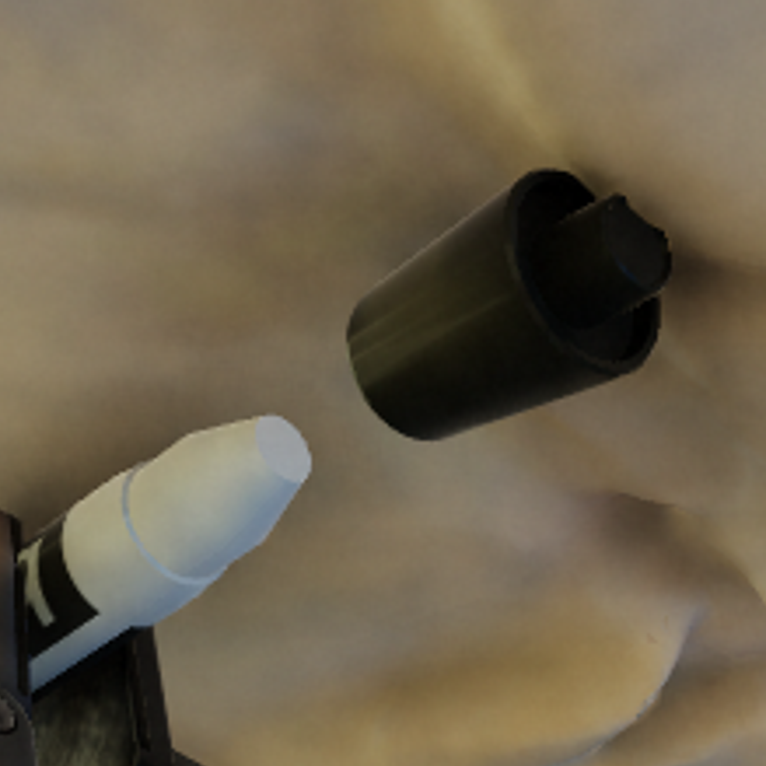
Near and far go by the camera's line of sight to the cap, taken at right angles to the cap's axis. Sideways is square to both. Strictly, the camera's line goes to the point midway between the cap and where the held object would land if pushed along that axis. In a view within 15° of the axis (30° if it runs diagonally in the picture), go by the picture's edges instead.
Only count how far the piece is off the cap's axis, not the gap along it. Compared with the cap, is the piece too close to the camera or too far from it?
Too far
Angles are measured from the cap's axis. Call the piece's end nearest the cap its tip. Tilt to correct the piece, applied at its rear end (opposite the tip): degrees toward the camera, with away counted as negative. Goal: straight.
-10°
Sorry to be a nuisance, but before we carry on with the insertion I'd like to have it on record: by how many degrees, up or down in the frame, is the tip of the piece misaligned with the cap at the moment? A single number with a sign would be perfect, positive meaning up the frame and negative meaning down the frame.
+6°
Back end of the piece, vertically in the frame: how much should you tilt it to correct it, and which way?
6°, up
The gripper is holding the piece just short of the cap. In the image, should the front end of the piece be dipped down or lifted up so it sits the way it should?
down
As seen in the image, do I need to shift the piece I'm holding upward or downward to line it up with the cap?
upward
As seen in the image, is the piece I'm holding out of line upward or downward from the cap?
downward
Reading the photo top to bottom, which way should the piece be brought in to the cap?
Toward the top
